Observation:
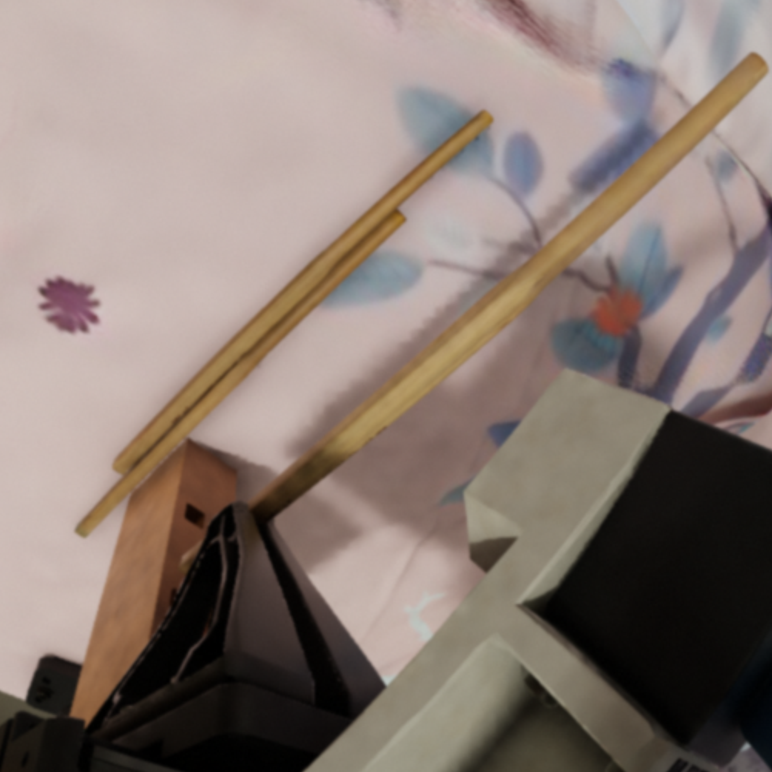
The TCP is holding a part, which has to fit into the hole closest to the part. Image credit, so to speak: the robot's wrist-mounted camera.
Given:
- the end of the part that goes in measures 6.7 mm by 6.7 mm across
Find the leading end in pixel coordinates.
(187, 568)

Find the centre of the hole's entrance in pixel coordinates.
(181, 603)

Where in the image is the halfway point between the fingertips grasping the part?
(240, 520)

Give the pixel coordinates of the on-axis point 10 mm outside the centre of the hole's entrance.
(200, 589)

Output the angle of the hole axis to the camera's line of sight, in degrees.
48

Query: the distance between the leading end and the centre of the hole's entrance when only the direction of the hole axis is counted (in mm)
11.1

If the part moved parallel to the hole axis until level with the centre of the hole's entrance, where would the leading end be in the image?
(167, 584)

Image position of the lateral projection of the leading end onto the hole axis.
(202, 588)

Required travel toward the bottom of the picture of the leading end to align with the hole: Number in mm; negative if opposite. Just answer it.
8.1

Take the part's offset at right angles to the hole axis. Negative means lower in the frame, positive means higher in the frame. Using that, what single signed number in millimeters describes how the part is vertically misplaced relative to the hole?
+8.1 mm

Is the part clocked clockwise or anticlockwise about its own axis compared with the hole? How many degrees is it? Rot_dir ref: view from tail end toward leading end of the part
7 degrees clockwise

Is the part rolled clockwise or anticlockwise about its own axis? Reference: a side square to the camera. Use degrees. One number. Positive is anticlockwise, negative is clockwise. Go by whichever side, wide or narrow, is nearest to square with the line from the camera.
23

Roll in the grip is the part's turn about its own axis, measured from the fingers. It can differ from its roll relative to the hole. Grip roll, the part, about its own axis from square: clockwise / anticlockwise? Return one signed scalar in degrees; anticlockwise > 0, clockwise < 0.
-10

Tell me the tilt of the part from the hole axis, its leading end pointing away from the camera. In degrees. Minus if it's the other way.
7

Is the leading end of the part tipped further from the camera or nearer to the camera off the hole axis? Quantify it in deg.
7 degrees further
